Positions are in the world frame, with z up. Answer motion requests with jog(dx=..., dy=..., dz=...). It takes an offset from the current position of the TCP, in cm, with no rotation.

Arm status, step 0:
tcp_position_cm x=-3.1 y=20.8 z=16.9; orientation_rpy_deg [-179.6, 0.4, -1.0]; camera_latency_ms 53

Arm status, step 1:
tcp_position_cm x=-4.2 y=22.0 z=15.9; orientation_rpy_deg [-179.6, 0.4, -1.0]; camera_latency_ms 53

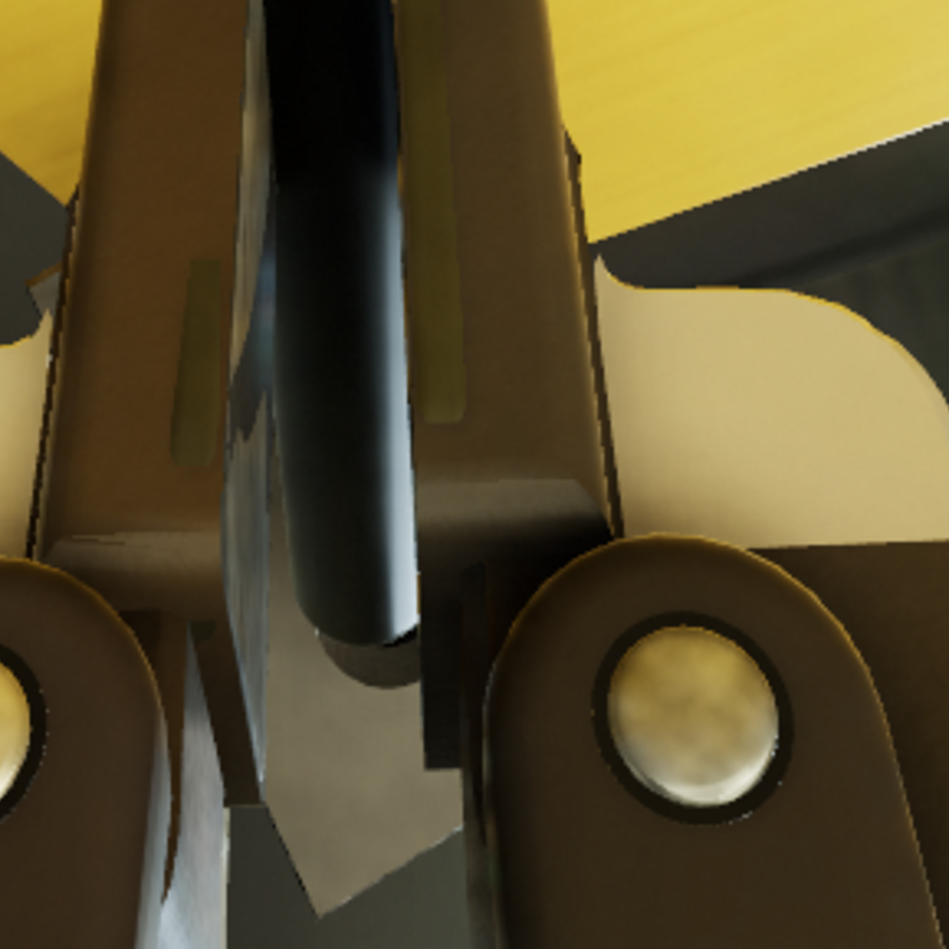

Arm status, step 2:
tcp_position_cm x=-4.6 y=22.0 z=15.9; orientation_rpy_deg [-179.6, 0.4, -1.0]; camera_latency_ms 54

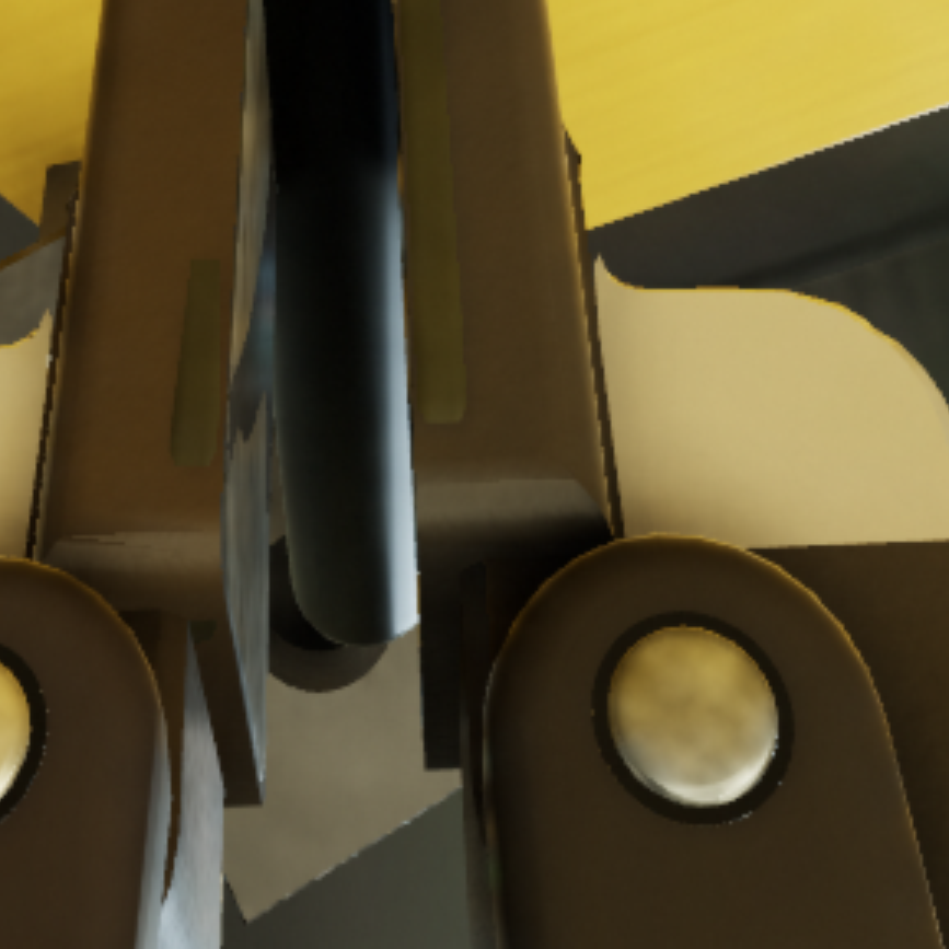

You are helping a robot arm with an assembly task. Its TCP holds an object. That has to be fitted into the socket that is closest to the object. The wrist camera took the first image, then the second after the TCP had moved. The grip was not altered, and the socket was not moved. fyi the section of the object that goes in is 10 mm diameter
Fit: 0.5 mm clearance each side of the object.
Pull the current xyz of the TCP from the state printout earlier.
x=-4.6 y=22.0 z=15.9
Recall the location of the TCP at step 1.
x=-4.2 y=22.0 z=15.9
